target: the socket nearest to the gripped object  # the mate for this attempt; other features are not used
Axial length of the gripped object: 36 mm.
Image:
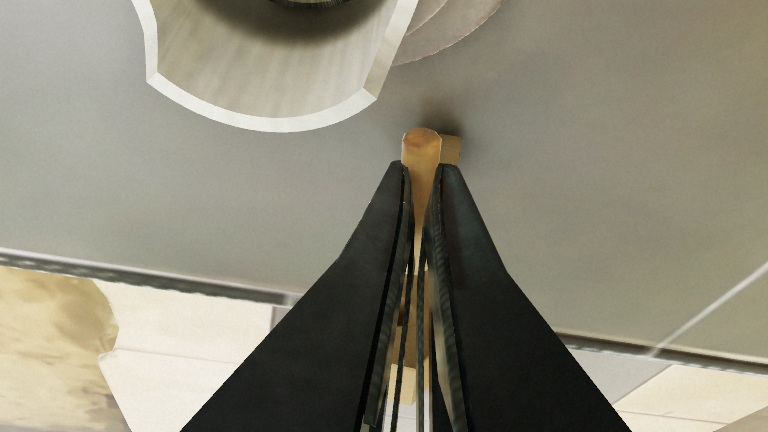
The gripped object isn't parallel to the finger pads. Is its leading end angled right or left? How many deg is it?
0°
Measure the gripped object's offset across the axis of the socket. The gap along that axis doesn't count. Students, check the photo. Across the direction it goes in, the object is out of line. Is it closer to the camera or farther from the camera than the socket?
Farther
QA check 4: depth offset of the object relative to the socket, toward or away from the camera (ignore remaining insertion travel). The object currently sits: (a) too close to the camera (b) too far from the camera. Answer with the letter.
b
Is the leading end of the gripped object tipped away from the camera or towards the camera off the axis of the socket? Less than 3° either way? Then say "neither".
towards
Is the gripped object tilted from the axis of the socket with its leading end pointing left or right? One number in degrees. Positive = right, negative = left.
1
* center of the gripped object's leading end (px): [412, 265]
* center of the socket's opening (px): [394, 310]
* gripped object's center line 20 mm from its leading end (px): [417, 201]
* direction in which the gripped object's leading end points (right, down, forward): [-0.01, 0.72, 0.69]
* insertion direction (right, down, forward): [-0.02, 0.66, 0.75]
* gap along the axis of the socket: 0.0164 m
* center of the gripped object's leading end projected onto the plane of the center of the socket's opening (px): [409, 302]
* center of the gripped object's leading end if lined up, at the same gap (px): [396, 273]
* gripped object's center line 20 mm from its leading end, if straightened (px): [418, 207]
